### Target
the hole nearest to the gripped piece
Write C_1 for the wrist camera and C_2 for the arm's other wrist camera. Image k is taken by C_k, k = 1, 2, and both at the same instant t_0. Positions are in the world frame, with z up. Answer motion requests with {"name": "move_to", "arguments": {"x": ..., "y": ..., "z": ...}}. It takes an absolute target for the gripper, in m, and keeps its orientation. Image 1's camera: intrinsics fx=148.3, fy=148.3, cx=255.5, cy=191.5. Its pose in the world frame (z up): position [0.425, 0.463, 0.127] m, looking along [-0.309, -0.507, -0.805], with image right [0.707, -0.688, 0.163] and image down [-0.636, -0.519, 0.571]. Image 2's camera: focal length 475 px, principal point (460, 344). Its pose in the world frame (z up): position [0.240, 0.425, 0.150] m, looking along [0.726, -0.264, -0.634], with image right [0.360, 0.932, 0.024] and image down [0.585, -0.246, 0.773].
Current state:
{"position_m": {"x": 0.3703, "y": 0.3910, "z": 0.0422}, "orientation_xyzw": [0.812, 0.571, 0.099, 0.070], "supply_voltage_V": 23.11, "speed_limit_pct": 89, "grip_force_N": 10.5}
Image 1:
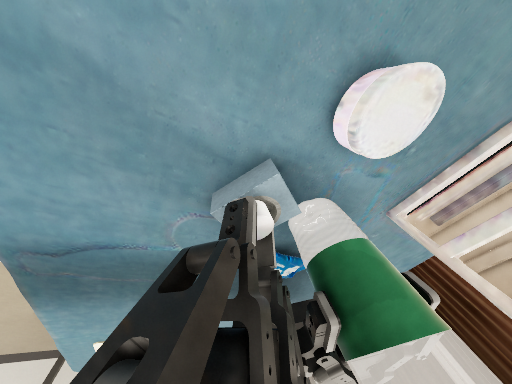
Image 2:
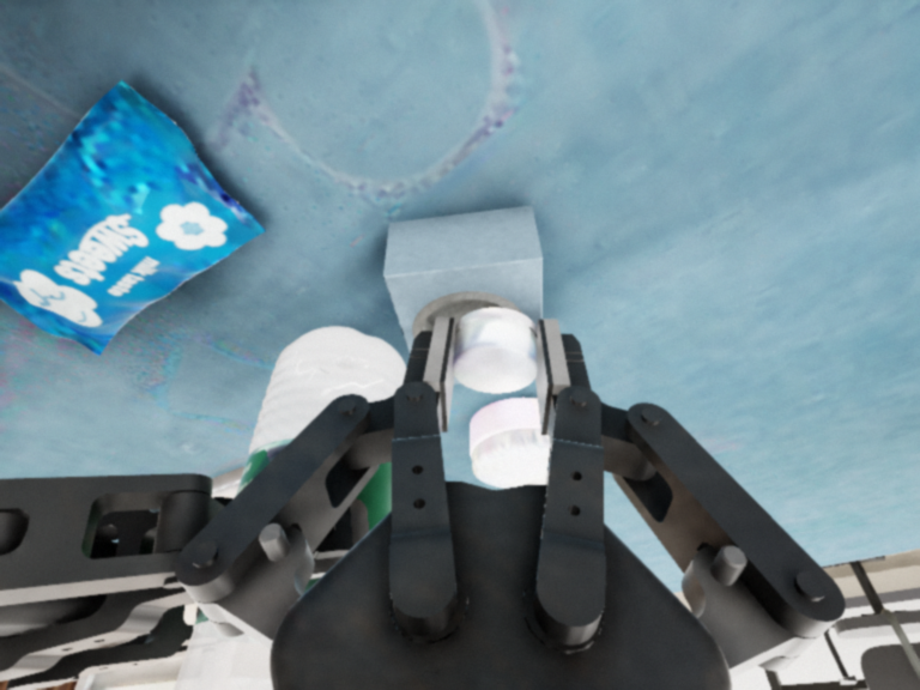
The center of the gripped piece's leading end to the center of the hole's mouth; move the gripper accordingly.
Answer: {"name": "move_to", "arguments": {"x": 0.3705, "y": 0.3805, "z": 0.0387}}
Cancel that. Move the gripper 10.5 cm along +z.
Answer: {"name": "move_to", "arguments": {"x": 0.3703, "y": 0.3910, "z": 0.1472}}
